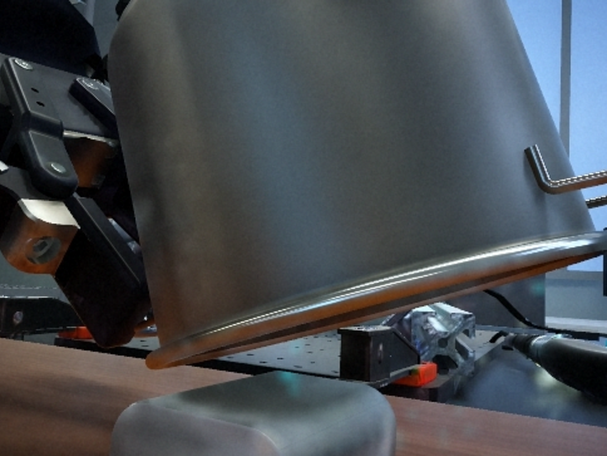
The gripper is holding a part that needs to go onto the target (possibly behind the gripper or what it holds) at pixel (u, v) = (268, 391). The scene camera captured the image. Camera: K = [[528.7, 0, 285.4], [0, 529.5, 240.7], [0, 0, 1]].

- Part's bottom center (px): [371, 315]
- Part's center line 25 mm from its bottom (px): [341, 208]
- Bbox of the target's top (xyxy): [127, 368, 380, 430]
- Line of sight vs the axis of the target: 78 degrees
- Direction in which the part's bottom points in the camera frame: [0.24, 0.95, -0.20]
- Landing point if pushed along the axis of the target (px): [368, 390]
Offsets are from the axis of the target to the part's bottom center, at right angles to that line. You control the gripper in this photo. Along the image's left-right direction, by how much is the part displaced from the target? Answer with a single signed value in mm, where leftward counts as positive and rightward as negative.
-20.8 mm
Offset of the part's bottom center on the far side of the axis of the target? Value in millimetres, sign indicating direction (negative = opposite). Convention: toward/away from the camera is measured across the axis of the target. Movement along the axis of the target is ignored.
8.5
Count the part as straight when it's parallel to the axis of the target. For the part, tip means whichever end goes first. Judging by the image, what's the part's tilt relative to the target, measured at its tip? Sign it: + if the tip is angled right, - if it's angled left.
18°
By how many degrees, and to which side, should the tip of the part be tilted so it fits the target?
18° to the left
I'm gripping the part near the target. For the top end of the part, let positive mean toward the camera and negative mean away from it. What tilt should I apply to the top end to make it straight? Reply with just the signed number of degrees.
6
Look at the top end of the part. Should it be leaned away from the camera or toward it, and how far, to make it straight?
Toward the camera, 6 degrees
